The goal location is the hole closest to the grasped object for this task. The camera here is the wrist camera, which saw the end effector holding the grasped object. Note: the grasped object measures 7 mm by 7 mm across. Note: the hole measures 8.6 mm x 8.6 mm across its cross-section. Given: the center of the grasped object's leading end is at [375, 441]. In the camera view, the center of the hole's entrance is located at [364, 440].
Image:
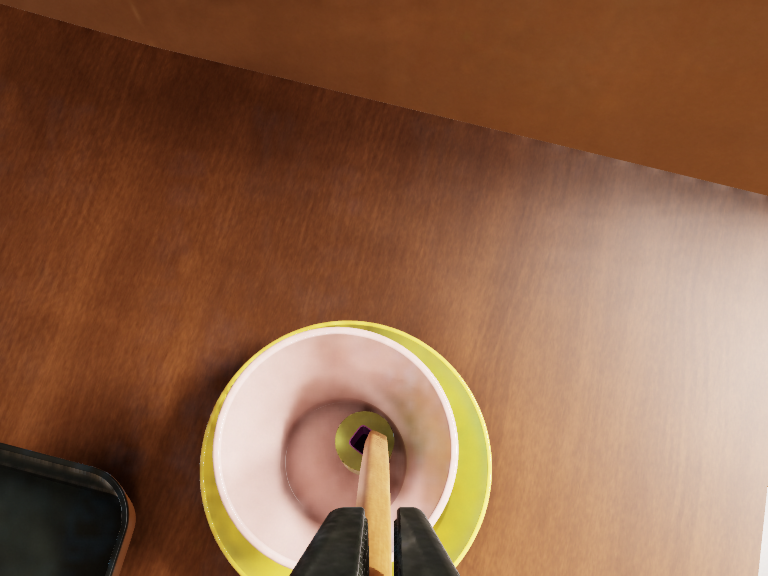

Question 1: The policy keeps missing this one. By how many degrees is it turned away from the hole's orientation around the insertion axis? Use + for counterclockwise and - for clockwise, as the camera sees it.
14°
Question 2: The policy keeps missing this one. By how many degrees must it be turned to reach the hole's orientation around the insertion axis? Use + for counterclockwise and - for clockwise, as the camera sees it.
-14°
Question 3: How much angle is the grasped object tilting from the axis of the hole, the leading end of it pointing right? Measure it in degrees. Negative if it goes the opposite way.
0
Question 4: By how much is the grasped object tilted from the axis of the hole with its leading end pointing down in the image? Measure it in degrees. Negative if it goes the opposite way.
-11
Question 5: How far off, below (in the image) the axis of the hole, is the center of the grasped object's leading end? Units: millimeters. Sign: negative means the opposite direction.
0.3
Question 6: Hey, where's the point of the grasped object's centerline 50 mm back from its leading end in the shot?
[374, 458]
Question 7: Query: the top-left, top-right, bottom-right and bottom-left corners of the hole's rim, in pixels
[362, 424], [380, 438], [366, 457], [348, 443]
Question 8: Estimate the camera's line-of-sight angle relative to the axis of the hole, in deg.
5°
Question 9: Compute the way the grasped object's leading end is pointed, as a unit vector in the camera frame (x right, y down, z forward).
[-0.01, 0.09, 1.00]
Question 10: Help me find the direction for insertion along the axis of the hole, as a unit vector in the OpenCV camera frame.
[-0.01, 0.28, 0.96]
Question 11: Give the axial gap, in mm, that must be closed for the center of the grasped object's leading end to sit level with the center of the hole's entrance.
Hard to tell from nearly end-on: probably 0 to 12 mm. A look from the side would settle it.
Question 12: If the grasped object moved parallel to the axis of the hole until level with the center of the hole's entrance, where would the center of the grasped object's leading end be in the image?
[375, 441]
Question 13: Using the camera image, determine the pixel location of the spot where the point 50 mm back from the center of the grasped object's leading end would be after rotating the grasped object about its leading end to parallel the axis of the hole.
[375, 426]
